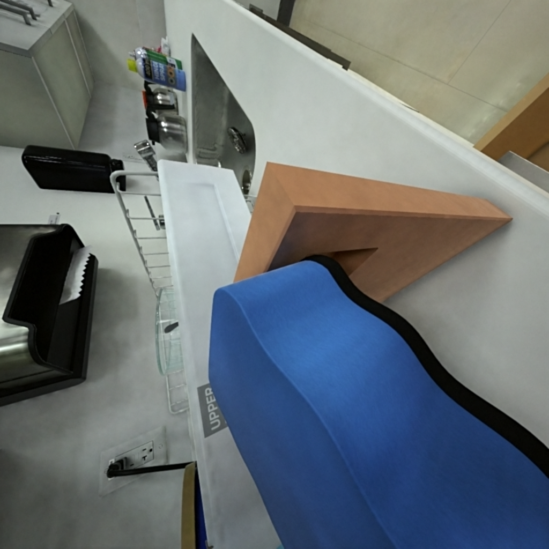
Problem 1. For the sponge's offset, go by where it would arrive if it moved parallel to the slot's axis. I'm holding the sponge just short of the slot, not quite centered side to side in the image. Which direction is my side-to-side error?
Leftward.
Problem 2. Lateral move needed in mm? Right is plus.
18 mm
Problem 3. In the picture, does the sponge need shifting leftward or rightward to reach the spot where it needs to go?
It needs shifting rightward.
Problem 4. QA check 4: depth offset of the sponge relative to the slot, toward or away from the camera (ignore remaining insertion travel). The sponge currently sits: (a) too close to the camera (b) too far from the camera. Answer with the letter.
a
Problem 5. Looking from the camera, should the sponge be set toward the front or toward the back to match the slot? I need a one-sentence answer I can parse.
It should be set toward the back.
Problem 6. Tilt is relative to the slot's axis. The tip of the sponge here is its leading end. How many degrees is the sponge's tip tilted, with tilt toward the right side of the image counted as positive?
-16°
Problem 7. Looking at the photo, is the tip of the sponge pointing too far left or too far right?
It's pointing too far left.
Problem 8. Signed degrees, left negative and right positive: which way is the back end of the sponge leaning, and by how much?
+16°
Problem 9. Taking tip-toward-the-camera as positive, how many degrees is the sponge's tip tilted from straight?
-2 degrees
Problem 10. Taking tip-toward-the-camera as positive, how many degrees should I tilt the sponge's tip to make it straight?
2 degrees
